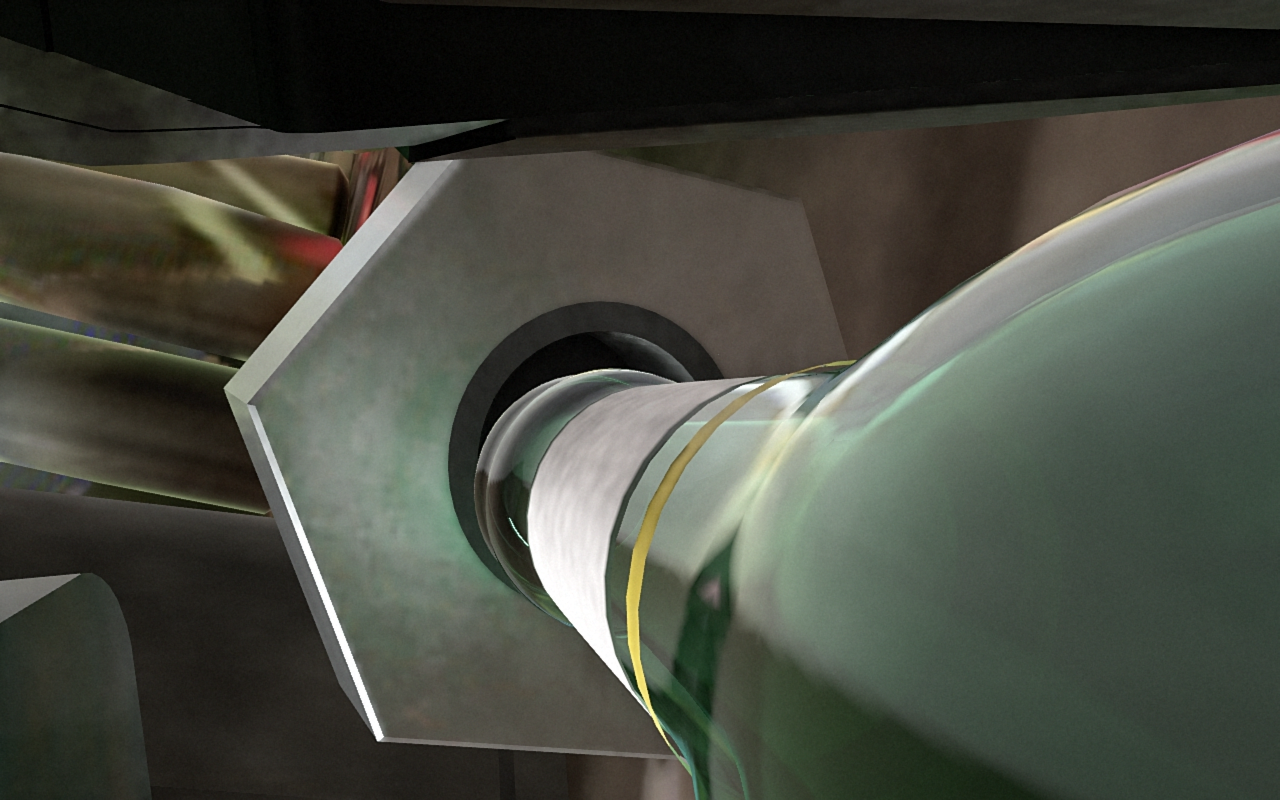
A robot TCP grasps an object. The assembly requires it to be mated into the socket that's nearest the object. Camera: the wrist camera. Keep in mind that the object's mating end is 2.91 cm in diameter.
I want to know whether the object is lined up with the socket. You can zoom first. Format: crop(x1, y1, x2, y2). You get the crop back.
crop(280, 40, 1040, 800)
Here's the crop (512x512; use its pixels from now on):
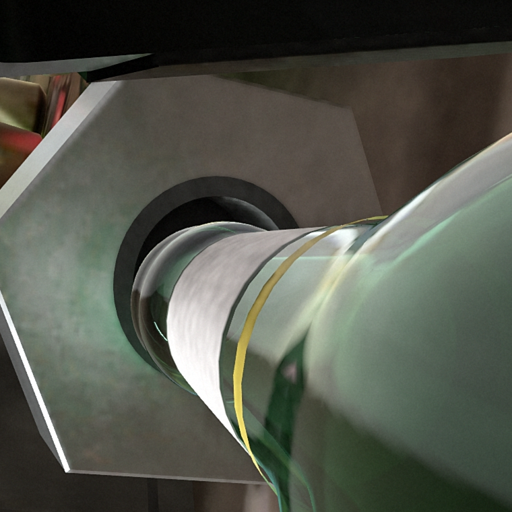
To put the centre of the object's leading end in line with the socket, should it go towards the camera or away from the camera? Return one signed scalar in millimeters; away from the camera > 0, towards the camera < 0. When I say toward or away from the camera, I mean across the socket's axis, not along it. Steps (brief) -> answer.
Leading end at [199, 299], socket at [216, 281]
Gap along the axis ≈ 0.7 mm
Pushed straight in, it lands at [198, 298]
Its miss has a component of 10.7 px towards the camera
Scale that way ≈ 5.2 px/mm
Offset = 10.7 / 5.2 = 2.1 mm
Final answer: 2.1
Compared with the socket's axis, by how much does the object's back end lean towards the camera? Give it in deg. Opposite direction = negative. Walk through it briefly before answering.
Leading end at [199, 299]
50 mm back along its center line: [328, 351]
If it were straight, that would be at [330, 351]
The difference has a component of 1.7 px towards the camera
At about 6.8 px/mm, that's 1.7 / 6.8 = 0.2 mm
Its back end leans asin(0.2 / 50) = 0° that way
Final answer: 0
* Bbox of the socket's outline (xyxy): [133, 196, 293, 365]
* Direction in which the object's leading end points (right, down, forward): [-0.37, -0.08, 0.92]
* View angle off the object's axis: 21 degrees
